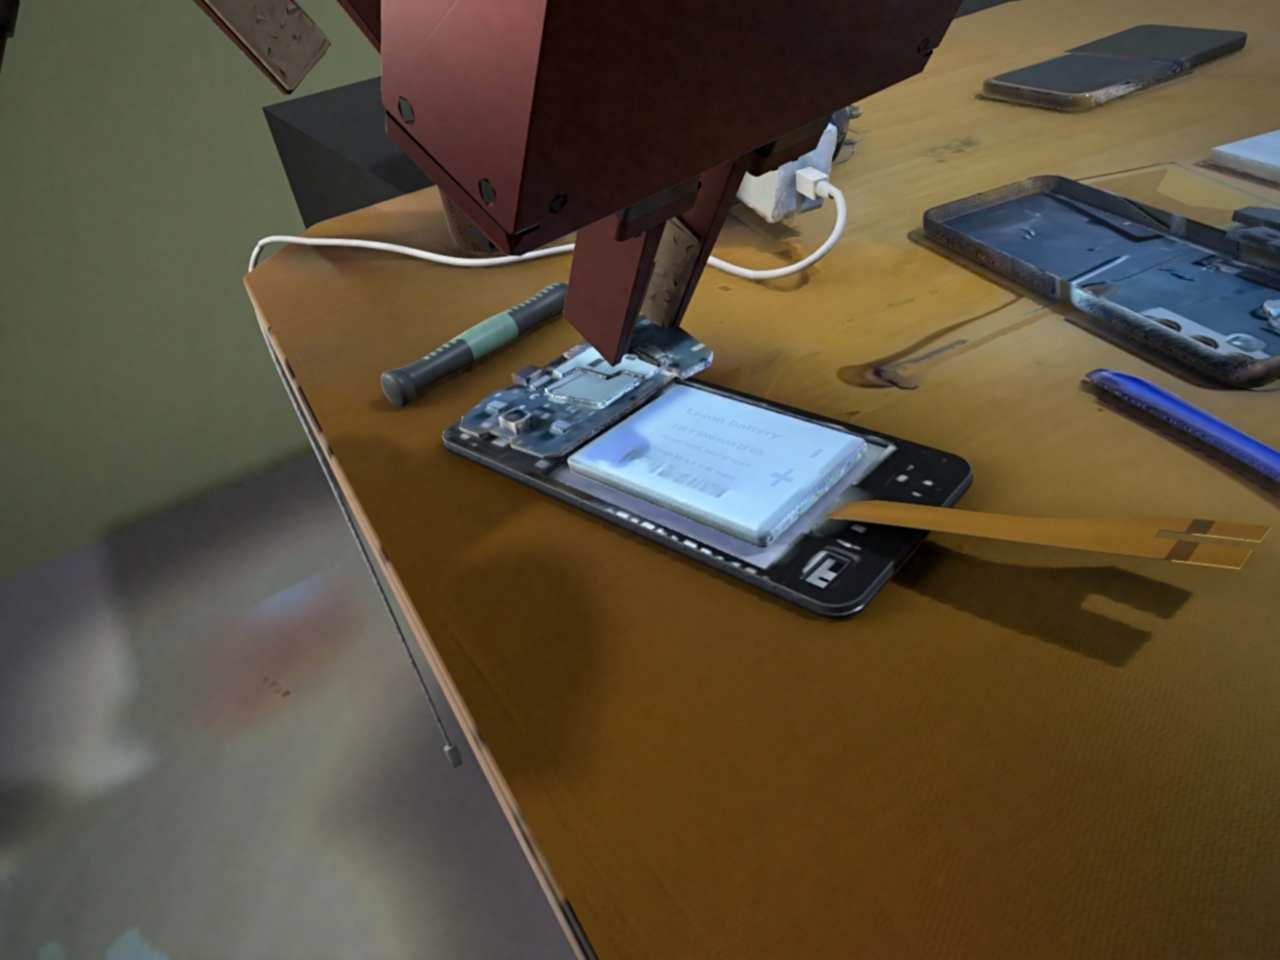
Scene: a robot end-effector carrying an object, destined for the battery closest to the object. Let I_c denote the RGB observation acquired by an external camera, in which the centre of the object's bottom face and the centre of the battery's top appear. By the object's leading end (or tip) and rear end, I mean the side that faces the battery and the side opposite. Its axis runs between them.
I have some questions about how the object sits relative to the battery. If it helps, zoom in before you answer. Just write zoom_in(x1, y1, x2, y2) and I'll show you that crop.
zoom_in(370, 80, 990, 700)
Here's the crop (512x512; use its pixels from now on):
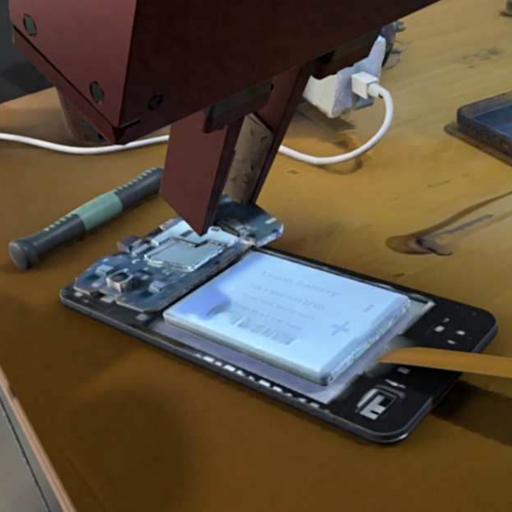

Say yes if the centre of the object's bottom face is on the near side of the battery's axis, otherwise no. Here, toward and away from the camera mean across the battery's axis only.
No

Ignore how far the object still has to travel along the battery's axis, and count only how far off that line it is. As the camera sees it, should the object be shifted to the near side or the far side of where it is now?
the near side

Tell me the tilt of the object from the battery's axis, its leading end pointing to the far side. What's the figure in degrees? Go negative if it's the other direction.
1

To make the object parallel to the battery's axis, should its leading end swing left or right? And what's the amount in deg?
1° right

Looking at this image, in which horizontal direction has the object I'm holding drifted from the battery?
To the left.
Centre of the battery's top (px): (282, 304)
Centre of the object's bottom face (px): (230, 218)
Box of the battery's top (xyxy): [159, 247, 412, 379]
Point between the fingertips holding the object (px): (207, 199)
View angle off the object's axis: 62°
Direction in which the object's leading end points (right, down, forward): [0.12, 0.80, 0.58]

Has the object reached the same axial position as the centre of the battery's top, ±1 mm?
No
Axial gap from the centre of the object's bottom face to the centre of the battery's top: 29 mm
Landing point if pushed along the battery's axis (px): (240, 285)
